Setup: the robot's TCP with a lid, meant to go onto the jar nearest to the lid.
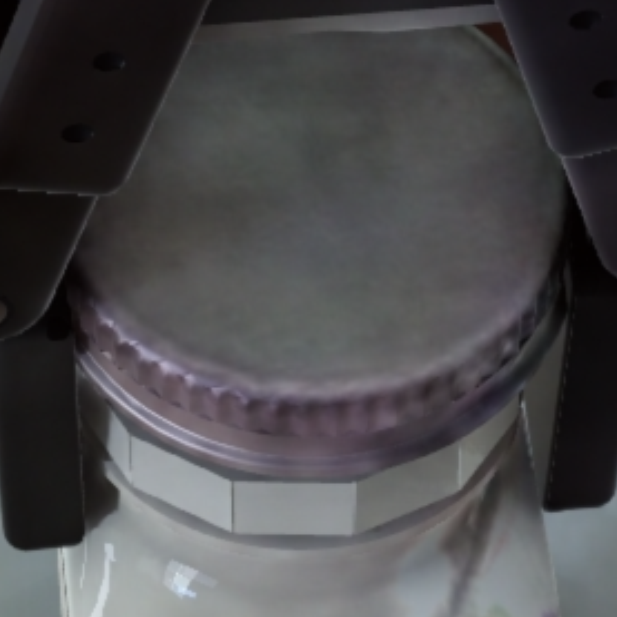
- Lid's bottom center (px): (308, 251)
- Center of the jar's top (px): (298, 315)
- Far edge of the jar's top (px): (297, 155)
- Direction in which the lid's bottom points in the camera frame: [0.00, 0.54, 0.84]
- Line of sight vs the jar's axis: 43 degrees
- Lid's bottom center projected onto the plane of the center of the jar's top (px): (309, 333)
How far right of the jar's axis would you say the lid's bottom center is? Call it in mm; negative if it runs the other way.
0.9
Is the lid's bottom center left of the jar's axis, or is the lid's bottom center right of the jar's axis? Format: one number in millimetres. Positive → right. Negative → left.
0.9
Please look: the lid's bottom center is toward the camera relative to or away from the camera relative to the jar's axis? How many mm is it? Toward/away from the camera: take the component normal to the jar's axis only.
Toward, 2.1 mm
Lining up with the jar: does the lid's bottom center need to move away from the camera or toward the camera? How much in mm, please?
Away, 2.1 mm
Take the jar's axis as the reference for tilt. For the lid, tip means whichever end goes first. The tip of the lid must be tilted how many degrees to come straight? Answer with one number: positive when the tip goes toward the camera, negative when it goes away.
+10°
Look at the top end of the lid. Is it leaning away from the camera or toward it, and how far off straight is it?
Toward the camera, 10 degrees
